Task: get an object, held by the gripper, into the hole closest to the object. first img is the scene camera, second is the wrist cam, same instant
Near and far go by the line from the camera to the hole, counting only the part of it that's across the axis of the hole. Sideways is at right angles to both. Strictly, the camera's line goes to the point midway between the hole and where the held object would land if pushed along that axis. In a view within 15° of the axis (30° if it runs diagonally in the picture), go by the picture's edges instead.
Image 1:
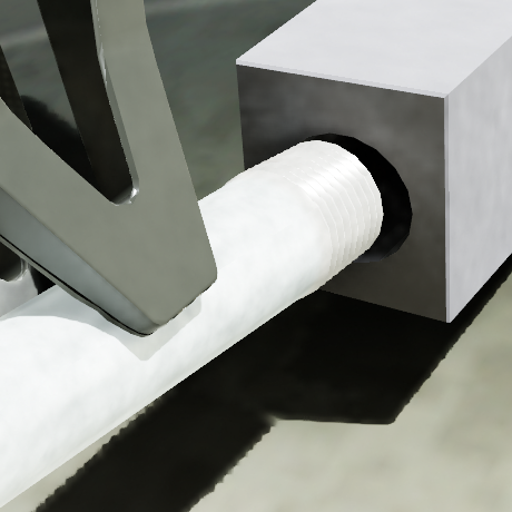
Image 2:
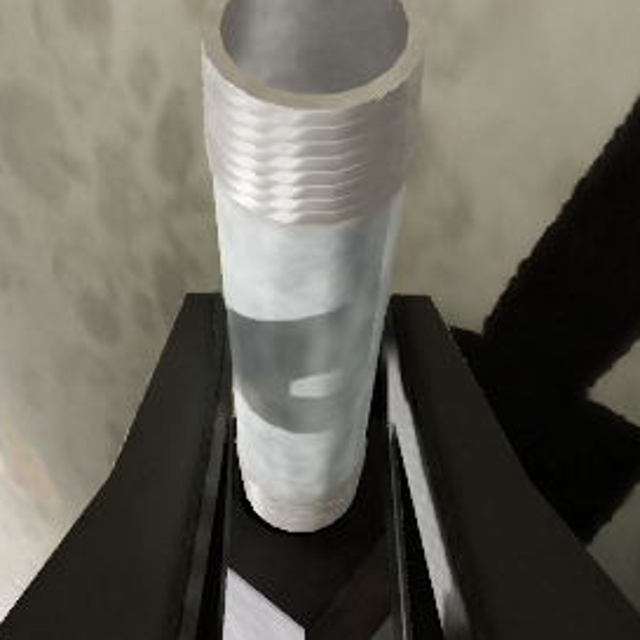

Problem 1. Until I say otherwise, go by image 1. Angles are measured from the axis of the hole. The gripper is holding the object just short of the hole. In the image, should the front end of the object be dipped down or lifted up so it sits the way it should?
up
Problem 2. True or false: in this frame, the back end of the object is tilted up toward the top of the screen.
True
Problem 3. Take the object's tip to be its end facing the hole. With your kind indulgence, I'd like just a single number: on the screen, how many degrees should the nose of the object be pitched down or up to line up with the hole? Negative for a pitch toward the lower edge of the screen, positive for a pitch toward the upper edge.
+6°
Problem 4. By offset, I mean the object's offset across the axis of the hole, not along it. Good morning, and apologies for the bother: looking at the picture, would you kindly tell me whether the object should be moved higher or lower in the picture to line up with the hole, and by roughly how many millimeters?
Lower, by 2 mm
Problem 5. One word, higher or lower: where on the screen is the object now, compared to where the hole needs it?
higher
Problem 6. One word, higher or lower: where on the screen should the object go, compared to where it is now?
lower
